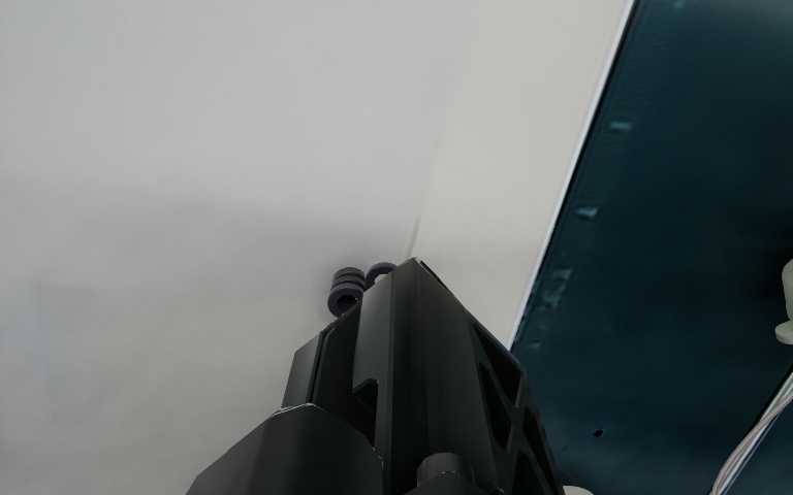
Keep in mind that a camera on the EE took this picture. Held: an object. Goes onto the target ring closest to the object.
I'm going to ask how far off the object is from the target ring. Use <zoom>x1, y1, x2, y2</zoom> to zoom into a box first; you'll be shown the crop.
<zoom>300, 190, 500, 390</zoom>
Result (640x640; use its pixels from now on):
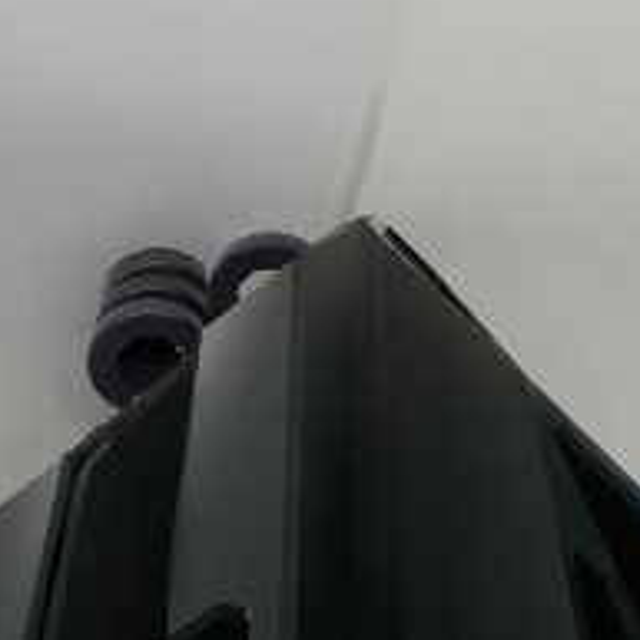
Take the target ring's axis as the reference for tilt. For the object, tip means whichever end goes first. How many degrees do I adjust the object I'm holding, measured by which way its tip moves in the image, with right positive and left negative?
-5°
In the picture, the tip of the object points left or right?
right
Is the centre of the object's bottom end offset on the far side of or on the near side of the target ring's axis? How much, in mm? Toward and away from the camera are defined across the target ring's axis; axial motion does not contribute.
Near side, 7 mm
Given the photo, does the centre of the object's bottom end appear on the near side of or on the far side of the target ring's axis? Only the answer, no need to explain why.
Near side
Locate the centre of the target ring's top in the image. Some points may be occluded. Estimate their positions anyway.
(150,365)
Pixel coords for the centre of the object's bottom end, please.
(271,287)
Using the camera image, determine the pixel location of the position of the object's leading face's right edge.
(337,284)
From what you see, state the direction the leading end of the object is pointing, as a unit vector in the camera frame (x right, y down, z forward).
[0.00, -0.43, 0.90]
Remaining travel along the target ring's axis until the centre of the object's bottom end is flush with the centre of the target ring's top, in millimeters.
2 mm
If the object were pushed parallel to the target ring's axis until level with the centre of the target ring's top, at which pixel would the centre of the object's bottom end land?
(269,273)
